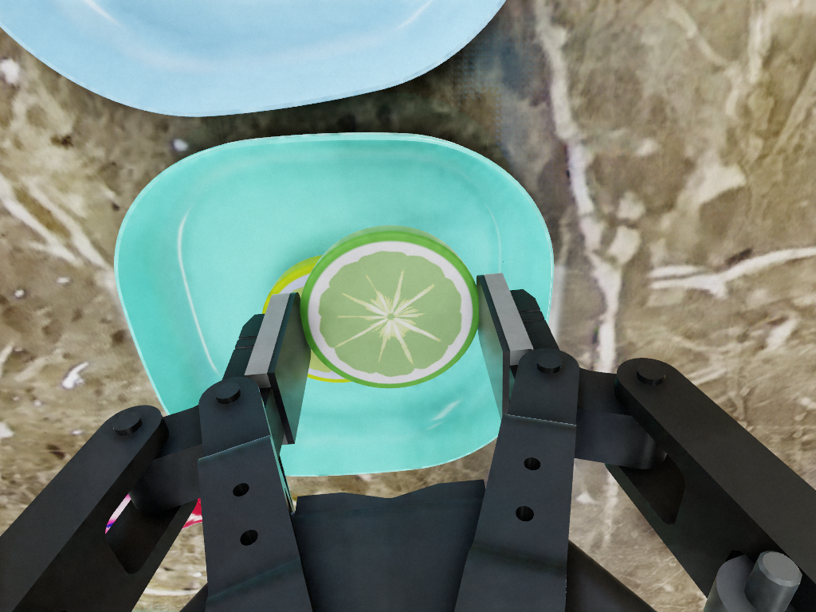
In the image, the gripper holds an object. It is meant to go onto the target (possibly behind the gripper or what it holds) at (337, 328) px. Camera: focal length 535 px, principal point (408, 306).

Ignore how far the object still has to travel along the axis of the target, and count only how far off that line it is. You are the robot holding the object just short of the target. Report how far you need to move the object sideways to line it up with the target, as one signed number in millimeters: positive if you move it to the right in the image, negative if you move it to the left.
-16.5 mm

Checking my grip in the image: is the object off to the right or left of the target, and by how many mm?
Right, 16.5 mm

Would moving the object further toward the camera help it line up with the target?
No

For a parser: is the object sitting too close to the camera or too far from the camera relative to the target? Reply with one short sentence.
It is too close to the camera.

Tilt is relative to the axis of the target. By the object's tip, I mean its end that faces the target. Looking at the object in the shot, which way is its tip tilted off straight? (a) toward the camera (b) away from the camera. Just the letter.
b
